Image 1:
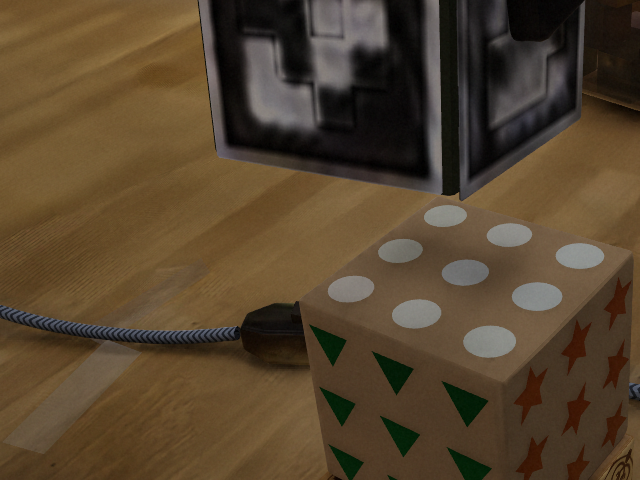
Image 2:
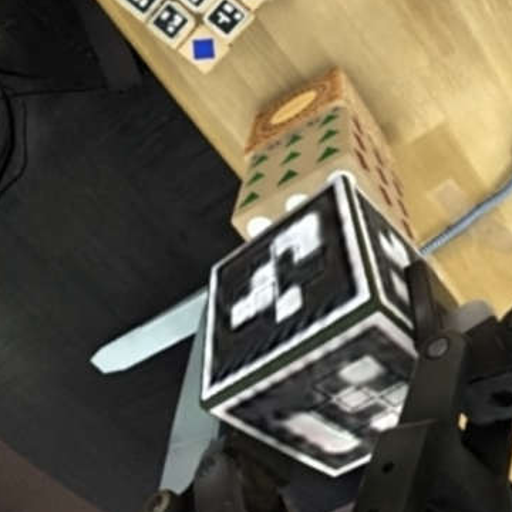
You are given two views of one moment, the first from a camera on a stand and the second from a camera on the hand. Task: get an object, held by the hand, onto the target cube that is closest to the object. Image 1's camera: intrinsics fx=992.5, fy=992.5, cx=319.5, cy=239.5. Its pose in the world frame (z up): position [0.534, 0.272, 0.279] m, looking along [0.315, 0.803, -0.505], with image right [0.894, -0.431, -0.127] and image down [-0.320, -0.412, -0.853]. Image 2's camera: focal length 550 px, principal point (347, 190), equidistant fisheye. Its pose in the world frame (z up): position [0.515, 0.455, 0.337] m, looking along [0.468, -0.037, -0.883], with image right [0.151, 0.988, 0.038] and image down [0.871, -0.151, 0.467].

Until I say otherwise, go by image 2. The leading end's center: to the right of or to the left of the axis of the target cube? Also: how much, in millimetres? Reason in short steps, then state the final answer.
Leading end at (326, 271), target cube at (327, 242)
Gap along the axis ≈ 36.2 mm
Pushed straight on, it lands at (325, 215)
Its miss has a component of 1.5 px to the left
Scale that way ≈ 2.57 px/mm
Offset = 1.5 / 2.57 = 0.6 mm
=> Left, 0.6 mm

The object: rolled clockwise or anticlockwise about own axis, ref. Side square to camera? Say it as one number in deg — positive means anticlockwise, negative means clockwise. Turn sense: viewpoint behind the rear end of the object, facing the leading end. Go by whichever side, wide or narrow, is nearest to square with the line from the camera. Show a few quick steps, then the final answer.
Across its leading end, its midline runs from (264, 311) to (394, 225)
Square to the camera, that would run from (243, 283) to (408, 257)
So it's rolled about 32° anticlockwise
=> 32

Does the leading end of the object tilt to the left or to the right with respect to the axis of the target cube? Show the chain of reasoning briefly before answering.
Leading end at (326, 271)
50 mm back along its center line: (345, 394)
If it were straight, that would be at (327, 385)
The difference has a component of 18.3 px to the right
At about 3.86 px/mm, that's 18.3 / 3.86 = 4.7 mm
Its rear end leans asin(4.7 / 50) = 5° that way, so its leading end points to the left
=> Left

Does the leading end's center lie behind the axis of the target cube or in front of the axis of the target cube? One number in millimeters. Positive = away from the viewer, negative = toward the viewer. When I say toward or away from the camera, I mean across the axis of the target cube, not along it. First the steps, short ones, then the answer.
Image 2: leading end at (326, 271), target cube at (327, 242)
Image 1: leading end at (402, 140), target cube at (465, 270)
Let g be the gap along the axis, d the offset away from image 2's camera, and s the offset to the right in image 2
s ≈ -0.6 mm
In image 2 it looks 9.6 mm out along the axis: 0.55 g + 0.84 d = 9.6
In image 1 it looks 27.6 mm out along the axis: 0.84 g + 0.2 d + 0.51 s = 27.6
Solving: g = 36.1 mm, d = -12.2 mm
=> -12.2

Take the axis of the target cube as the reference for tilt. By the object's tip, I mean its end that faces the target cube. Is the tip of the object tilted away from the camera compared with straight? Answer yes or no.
no

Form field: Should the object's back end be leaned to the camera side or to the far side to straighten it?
The back end should be leaned 5° to the camera side.

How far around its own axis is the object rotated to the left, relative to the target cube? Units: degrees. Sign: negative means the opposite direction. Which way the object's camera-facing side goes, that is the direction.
6

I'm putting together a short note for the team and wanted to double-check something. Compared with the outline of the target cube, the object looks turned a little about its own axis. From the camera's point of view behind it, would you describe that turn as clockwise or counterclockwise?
Counterclockwise
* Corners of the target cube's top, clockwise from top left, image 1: (297, 294), (436, 192), (634, 246), (504, 375)
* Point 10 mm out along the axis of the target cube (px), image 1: (463, 232)
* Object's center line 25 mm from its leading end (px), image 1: (397, 18)
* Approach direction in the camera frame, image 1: [0.13, 0.85, 0.51]
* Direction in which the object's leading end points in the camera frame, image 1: [0.07, 0.91, 0.41]
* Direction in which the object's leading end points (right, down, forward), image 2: [-0.13, -0.54, 0.83]
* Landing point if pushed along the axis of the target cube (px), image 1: (416, 285)

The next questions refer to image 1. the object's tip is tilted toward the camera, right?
yes

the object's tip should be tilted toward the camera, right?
no
